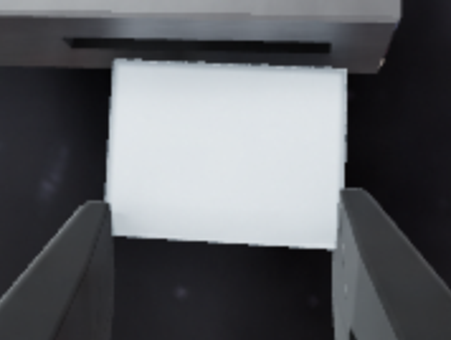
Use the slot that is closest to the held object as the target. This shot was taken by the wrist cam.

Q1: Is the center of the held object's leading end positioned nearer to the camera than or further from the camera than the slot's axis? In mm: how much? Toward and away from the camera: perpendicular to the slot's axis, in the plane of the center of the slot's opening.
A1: further, 2 mm

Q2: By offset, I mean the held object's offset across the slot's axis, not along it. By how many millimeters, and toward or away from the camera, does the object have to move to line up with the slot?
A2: 2 mm toward the camera.

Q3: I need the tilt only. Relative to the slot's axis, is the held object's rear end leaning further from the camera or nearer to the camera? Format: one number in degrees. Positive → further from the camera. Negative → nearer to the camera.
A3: 12.6

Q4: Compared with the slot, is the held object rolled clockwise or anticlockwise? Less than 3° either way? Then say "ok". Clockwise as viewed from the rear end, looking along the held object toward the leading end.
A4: anticlockwise

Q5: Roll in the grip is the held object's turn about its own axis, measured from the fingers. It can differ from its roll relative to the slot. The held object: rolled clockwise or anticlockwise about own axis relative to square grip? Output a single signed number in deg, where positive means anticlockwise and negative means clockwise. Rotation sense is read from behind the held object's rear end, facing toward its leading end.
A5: 8.4
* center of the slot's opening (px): (197, 45)
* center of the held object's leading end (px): (229, 64)
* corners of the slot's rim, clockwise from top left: (59, 36), (332, 42), (330, 53), (71, 48)
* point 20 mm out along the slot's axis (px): (188, 227)
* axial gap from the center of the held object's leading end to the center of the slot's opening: 2 mm
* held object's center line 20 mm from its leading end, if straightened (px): (222, 244)
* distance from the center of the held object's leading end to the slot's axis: 4 mm
